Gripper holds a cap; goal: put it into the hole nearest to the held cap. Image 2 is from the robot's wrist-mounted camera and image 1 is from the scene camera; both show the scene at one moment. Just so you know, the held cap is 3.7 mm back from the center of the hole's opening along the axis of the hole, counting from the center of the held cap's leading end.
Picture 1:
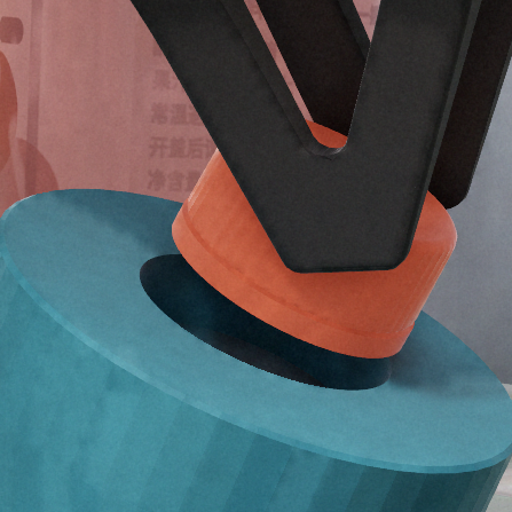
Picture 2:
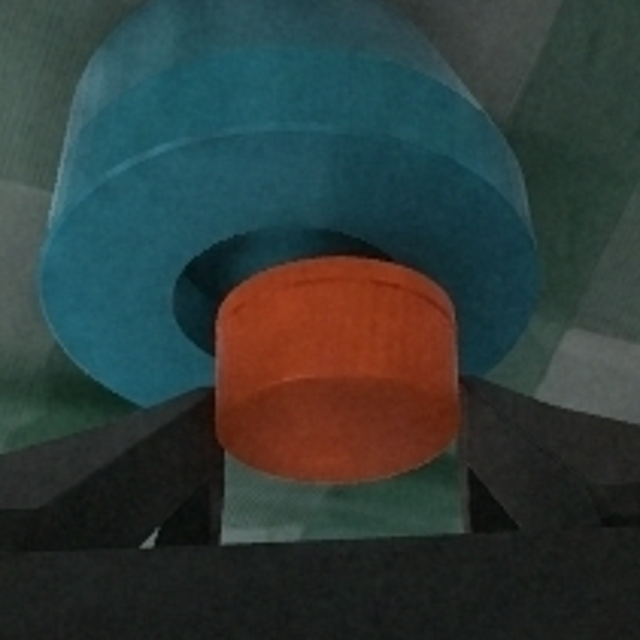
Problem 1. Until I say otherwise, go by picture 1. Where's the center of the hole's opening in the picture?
(267, 320)
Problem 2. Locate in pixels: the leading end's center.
(289, 283)
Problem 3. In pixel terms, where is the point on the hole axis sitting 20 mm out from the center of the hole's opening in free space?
(328, 180)
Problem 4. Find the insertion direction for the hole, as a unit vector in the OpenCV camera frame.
[-0.41, 0.86, 0.30]
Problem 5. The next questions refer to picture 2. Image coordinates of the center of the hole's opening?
(293, 306)
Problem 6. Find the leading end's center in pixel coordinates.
(336, 324)
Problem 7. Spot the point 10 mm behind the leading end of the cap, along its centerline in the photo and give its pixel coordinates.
(337, 390)
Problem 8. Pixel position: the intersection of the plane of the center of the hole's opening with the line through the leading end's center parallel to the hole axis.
(336, 303)
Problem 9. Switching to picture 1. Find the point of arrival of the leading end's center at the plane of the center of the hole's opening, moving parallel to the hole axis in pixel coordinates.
(278, 308)
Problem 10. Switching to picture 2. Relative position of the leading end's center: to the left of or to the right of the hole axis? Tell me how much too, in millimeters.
right, 6.0 mm
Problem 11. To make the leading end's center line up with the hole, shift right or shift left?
left
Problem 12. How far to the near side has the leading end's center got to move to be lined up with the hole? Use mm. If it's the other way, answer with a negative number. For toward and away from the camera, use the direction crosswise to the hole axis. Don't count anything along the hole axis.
-0.5
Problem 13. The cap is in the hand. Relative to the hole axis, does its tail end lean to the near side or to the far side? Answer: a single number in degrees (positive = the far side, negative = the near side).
5
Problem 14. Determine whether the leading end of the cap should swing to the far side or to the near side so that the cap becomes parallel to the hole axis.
far side
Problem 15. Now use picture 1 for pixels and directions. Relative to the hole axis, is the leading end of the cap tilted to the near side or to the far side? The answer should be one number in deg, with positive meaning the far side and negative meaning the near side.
1
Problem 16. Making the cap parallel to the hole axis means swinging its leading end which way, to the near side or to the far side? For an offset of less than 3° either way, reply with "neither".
neither
